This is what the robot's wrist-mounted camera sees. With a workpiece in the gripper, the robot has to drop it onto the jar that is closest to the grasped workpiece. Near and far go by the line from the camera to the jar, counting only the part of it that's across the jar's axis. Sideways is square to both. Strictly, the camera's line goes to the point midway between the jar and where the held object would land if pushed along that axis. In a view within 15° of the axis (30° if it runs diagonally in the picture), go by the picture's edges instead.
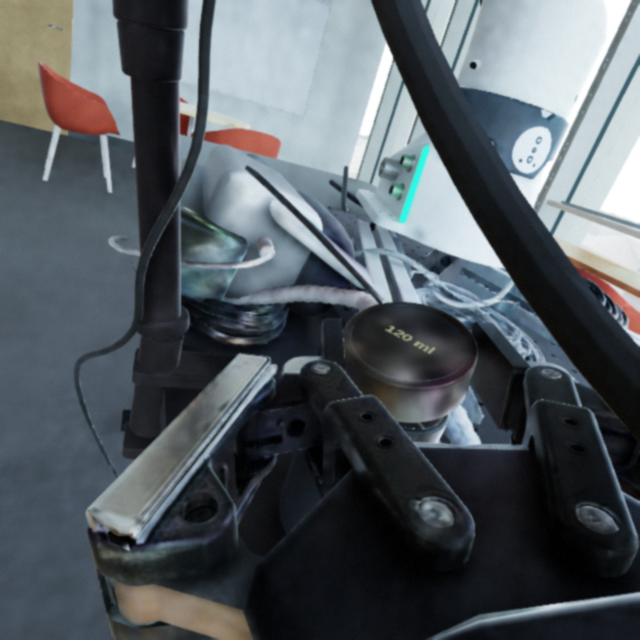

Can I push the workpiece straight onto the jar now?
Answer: No. Swing the workpiece's rear end 9° right and 15° to the far side, pivoting on its bottom. Shift the workpiece 0.7 mm to the far side. Then guide it straight on.

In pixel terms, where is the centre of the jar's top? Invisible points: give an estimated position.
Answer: (394, 391)

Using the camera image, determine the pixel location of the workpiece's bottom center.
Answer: (403, 373)

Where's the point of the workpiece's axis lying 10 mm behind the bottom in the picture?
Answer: (407, 352)

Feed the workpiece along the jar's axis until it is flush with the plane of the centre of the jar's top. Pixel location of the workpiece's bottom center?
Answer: (395, 392)

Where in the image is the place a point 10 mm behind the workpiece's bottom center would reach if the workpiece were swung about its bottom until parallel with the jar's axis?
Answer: (412, 350)
